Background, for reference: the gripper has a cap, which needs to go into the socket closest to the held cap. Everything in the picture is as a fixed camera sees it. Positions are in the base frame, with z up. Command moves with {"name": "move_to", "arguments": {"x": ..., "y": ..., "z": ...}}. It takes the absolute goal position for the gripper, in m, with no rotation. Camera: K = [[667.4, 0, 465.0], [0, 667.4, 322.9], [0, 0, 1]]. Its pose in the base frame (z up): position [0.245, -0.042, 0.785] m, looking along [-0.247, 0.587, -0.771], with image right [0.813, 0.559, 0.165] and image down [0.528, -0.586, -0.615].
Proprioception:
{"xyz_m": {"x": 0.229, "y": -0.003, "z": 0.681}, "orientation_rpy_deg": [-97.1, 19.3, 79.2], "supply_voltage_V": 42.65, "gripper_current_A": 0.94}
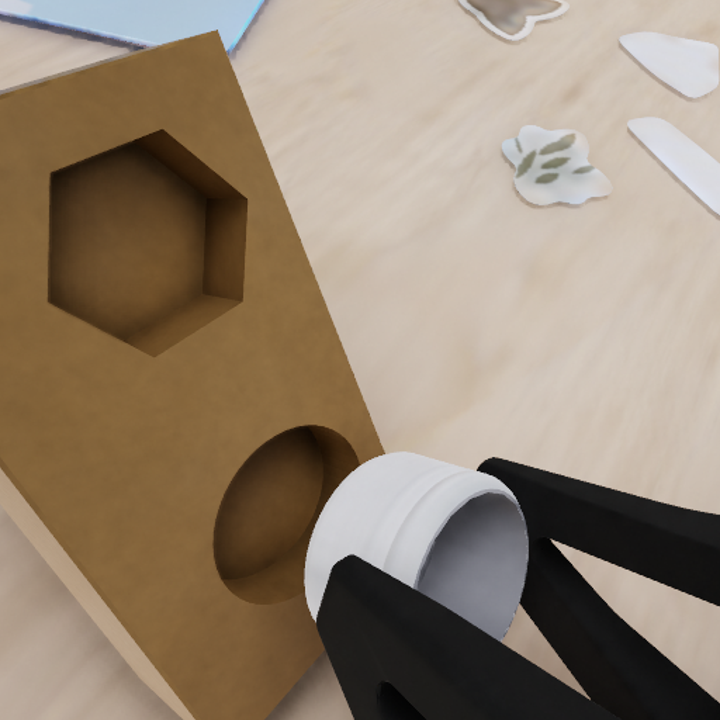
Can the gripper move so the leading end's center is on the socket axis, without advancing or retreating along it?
{"name": "move_to", "arguments": {"x": 0.230, "y": -0.003, "z": 0.679}}
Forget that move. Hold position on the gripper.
{"name": "move_to", "arguments": {"x": 0.229, "y": -0.003, "z": 0.681}}
